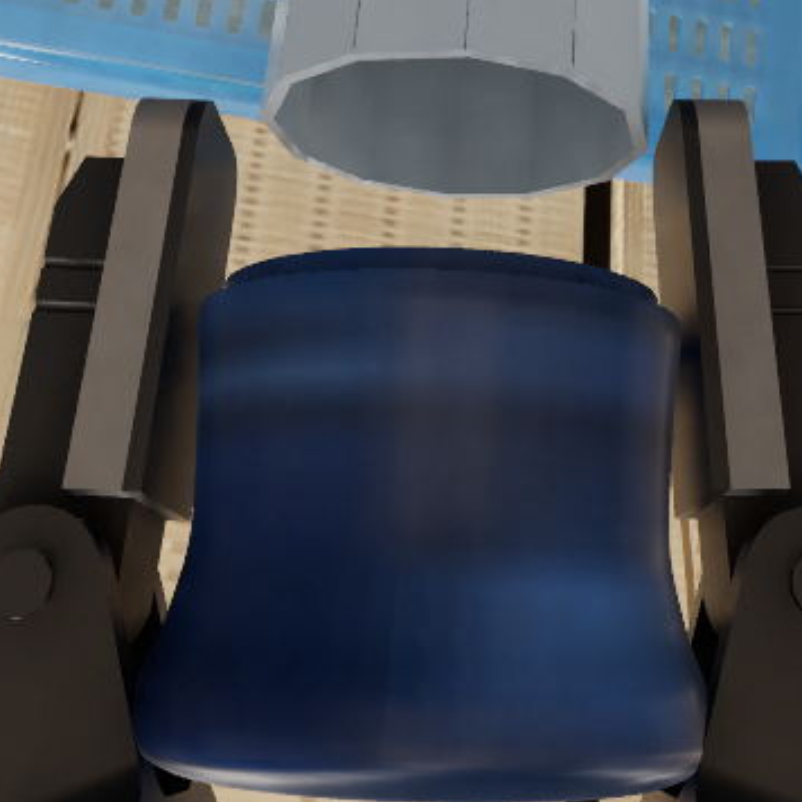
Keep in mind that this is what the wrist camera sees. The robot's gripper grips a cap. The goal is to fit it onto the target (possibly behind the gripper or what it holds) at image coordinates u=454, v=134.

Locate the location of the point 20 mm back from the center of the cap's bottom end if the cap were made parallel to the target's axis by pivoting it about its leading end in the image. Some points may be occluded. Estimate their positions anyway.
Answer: [424, 523]
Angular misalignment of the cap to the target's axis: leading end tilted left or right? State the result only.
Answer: left
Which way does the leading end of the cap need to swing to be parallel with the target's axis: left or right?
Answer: right
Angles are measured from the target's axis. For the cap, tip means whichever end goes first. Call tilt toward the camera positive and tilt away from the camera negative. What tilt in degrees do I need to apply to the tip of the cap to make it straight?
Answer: -3°
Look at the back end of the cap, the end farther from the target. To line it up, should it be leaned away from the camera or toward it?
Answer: Toward it
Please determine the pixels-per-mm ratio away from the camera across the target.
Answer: 3.8
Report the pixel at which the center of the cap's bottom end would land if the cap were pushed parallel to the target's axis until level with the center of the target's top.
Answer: [453, 144]
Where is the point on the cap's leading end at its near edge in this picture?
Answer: [446, 247]
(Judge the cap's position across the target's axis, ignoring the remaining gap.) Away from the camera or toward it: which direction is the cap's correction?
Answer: Toward the camera.
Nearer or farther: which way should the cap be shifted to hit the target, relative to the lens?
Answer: Nearer
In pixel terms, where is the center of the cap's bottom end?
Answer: [441, 300]
